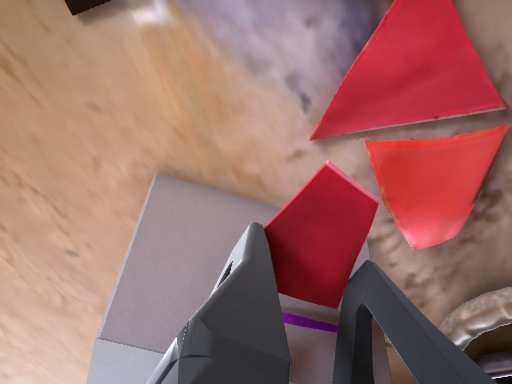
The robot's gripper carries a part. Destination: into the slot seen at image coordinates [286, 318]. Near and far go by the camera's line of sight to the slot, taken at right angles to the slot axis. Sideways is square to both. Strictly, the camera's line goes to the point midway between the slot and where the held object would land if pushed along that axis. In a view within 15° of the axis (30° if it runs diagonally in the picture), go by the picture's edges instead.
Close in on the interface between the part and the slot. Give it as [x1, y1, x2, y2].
[140, 100, 420, 380]
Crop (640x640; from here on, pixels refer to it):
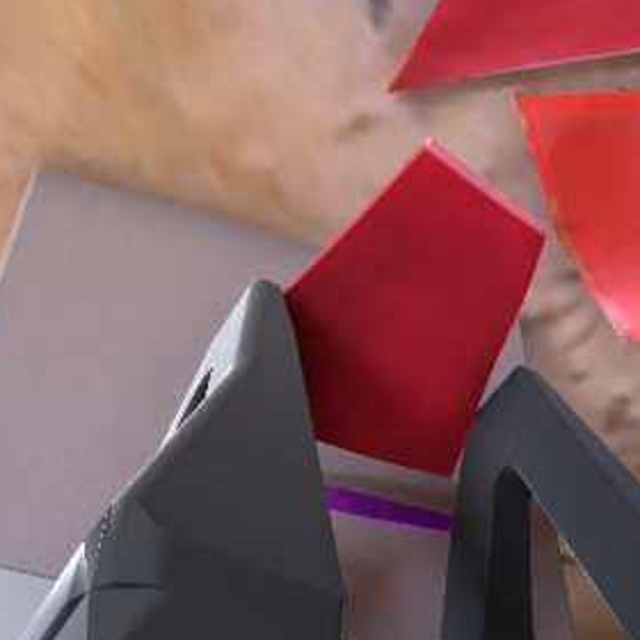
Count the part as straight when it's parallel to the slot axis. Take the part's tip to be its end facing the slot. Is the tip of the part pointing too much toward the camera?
Yes
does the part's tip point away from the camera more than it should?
no
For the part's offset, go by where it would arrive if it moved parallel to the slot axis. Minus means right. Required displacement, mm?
-6.0 mm
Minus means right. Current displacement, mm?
6.0 mm
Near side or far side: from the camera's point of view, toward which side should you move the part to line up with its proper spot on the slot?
Far side
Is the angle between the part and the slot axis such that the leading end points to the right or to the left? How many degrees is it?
5° left
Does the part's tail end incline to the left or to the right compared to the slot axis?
right
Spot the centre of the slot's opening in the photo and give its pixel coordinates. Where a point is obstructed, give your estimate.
[335, 498]
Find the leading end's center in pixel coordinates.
[320, 439]
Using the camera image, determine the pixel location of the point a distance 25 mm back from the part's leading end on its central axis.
[395, 319]
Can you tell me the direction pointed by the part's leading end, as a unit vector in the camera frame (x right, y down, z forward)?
[-0.39, 0.75, 0.53]
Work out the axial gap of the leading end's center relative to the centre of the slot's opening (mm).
14.6
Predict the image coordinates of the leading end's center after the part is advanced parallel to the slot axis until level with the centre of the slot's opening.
[290, 502]
